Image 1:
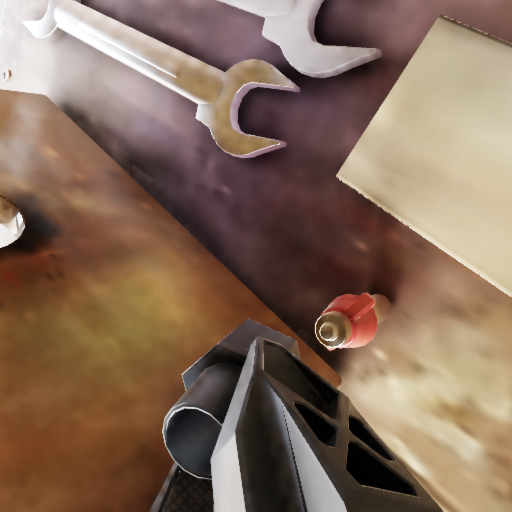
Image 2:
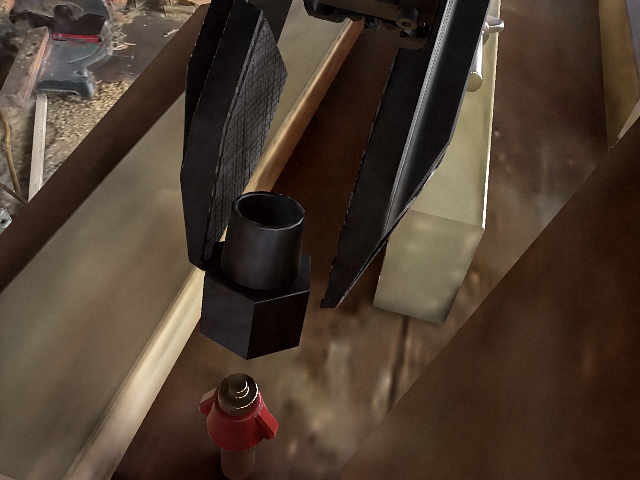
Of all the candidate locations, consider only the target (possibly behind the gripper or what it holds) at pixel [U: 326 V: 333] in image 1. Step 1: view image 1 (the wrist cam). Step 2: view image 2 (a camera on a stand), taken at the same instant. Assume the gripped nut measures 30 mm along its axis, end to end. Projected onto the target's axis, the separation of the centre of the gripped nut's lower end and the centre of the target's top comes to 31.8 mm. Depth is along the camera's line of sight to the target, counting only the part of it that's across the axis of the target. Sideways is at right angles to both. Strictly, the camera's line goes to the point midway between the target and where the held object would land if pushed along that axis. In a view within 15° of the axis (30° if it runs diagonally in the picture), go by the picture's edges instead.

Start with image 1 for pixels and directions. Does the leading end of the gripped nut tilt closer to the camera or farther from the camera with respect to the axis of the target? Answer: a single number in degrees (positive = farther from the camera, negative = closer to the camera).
+5.0
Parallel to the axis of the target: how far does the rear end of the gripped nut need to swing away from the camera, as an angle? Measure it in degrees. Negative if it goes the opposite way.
+5.0
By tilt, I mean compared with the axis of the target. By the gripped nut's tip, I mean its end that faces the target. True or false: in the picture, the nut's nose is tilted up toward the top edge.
True
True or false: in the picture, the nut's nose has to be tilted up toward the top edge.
False
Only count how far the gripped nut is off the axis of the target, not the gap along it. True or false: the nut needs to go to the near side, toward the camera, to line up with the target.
True
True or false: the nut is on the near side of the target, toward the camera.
False
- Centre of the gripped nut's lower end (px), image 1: (259,367)
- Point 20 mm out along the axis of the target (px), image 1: (295,348)
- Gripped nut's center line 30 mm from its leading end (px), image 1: (197,442)
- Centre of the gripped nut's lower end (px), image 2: (251,322)
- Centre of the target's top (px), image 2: (238,384)
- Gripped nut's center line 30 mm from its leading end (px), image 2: (268,208)
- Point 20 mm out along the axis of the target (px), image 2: (238,341)
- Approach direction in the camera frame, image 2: [-0.10, 0.70, 0.71]
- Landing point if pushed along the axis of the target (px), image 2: (249,392)
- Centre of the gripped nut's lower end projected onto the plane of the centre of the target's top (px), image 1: (315,338)
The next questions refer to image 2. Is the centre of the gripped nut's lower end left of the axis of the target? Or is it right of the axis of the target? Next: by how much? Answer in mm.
Right, 3.1 mm
